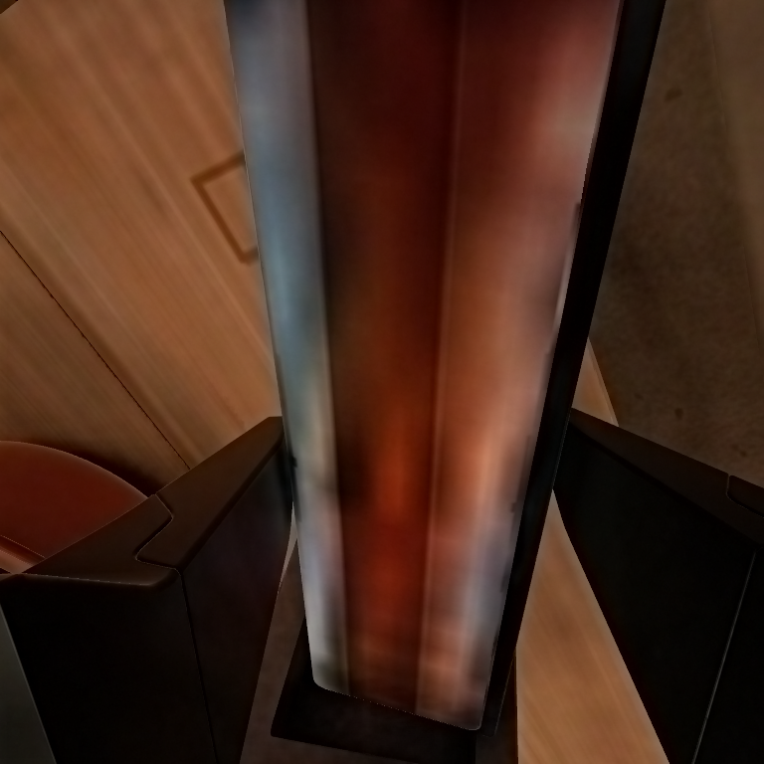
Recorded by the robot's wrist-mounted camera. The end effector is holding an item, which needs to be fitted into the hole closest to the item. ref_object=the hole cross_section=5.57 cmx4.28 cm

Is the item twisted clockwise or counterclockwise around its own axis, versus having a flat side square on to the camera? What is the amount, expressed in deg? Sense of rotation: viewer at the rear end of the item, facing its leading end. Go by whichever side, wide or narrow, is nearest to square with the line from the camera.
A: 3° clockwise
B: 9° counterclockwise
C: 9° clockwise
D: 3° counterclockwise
C
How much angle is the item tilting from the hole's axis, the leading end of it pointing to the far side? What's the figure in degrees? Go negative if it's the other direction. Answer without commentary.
1
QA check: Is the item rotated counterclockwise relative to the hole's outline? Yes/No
No
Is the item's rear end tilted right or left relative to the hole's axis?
left
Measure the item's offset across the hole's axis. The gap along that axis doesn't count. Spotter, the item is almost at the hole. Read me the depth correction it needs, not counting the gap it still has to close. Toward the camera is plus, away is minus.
+6 mm
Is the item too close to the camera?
No.
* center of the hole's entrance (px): (390, 631)
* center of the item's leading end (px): (428, 608)
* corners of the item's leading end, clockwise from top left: (380, 513), (519, 543), (494, 741), (314, 689)
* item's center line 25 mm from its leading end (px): (433, 542)
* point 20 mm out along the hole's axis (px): (393, 580)
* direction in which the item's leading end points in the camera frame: [0.00, 0.81, 0.59]
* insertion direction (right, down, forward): [-0.03, 0.81, 0.58]
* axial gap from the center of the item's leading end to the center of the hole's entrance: 3 mm
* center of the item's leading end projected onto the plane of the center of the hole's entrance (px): (427, 614)
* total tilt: 2°
